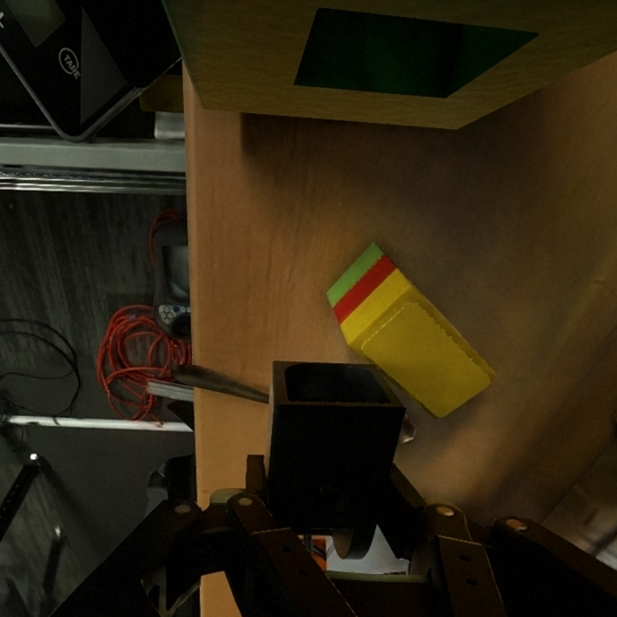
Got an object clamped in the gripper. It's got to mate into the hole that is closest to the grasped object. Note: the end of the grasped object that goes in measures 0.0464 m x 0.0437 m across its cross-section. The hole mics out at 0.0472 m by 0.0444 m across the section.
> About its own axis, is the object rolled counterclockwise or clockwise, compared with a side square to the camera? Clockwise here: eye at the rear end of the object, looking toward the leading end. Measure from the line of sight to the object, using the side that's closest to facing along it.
clockwise

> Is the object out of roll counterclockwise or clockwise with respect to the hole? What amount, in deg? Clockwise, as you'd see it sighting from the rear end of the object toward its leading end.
counterclockwise, 2°

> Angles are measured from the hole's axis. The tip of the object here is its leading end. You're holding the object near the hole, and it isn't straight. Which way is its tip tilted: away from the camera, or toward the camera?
toward

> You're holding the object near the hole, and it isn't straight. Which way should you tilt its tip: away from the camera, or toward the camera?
away

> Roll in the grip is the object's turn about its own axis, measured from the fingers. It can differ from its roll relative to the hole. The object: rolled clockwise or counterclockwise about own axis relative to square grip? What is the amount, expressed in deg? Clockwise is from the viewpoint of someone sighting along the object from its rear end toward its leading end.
counterclockwise, 2°

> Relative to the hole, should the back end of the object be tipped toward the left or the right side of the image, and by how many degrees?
Toward the left side, 2 degrees

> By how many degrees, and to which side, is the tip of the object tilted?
2° to the left

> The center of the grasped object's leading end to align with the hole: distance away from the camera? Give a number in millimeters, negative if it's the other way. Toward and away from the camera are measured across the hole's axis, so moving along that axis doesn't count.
-14.3

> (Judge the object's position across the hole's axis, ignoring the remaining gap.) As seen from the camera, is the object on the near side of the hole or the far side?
far

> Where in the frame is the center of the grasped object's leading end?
(332, 382)

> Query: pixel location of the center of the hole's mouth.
(395, 62)

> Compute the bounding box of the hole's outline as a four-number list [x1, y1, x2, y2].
[292, 7, 551, 98]

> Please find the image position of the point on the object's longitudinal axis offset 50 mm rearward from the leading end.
(314, 491)

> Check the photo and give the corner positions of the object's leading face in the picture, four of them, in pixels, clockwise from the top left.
(272, 359), (377, 364), (410, 410), (273, 404)

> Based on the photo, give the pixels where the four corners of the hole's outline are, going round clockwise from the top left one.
(317, 7), (551, 27), (445, 98), (292, 86)

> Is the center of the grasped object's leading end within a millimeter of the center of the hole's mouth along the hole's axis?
no

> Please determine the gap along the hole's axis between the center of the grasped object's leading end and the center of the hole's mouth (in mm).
83.6 mm

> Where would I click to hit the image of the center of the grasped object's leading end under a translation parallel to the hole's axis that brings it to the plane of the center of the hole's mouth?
(388, 82)
